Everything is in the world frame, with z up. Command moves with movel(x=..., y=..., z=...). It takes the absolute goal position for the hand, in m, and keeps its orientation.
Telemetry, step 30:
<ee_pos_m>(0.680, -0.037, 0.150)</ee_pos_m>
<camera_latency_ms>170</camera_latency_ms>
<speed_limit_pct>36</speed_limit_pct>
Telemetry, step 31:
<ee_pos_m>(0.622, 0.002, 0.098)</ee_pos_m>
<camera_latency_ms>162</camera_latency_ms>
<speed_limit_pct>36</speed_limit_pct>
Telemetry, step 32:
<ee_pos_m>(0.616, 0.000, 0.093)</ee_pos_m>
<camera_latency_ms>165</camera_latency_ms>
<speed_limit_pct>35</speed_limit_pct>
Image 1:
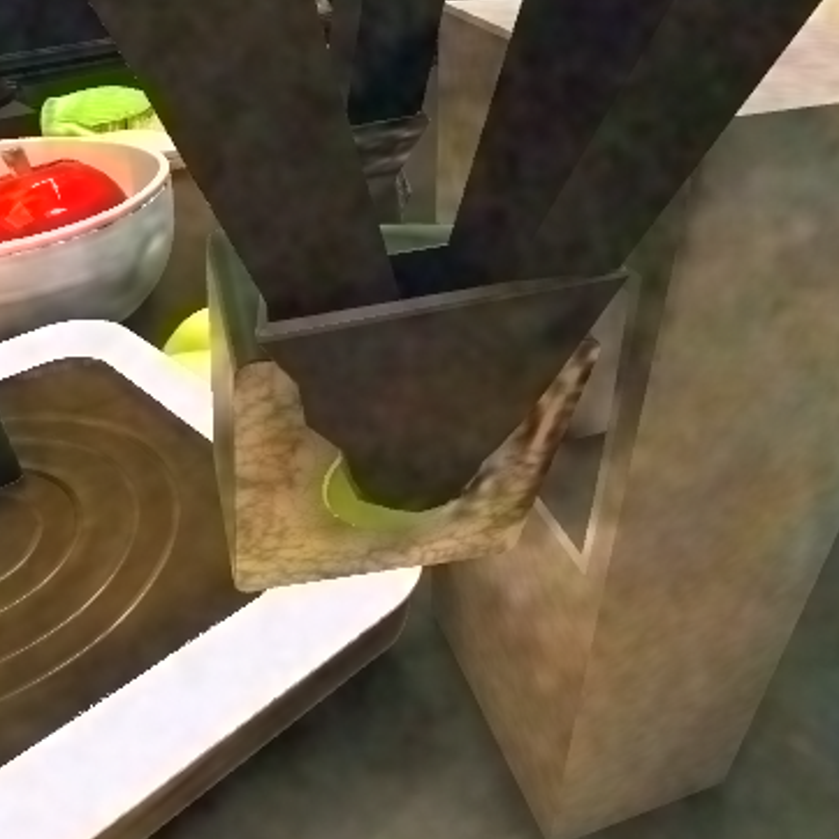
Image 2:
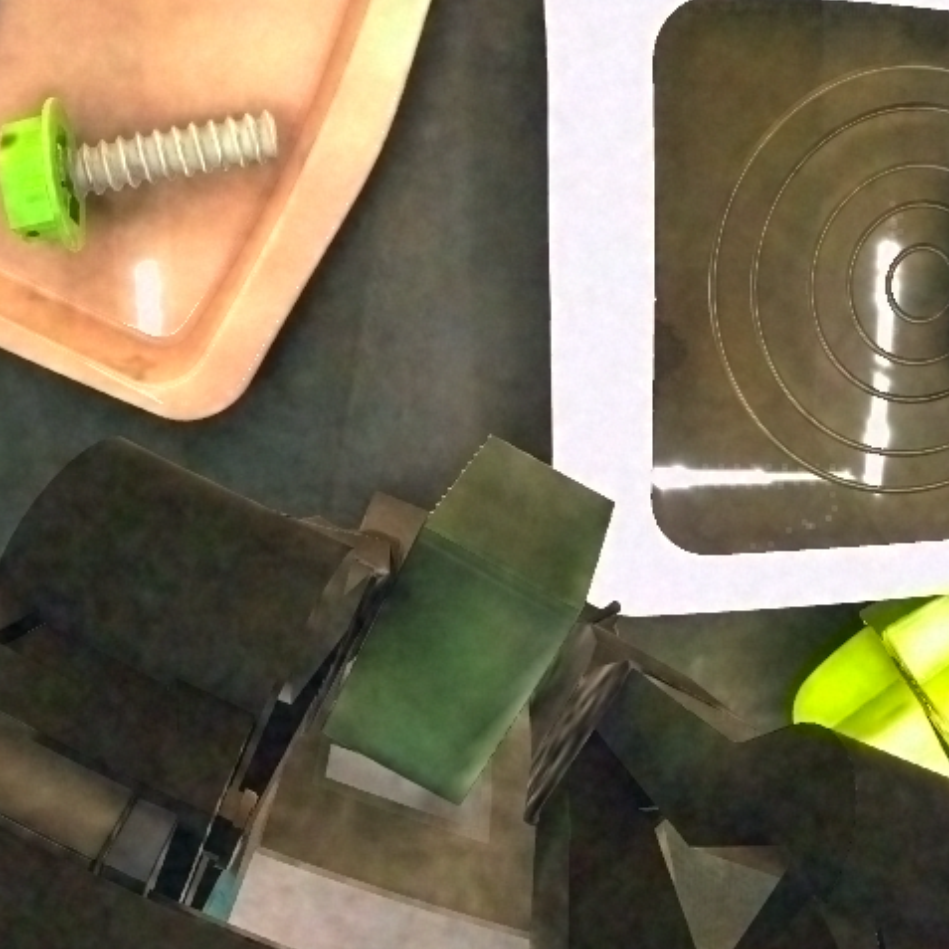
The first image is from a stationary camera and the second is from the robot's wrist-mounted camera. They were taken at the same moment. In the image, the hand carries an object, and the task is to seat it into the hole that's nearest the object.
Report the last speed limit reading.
35%
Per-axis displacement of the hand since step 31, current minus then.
(-0.006, -0.002, -0.005)
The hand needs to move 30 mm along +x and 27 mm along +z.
movel(x=0.646, y=0.000, z=0.120)
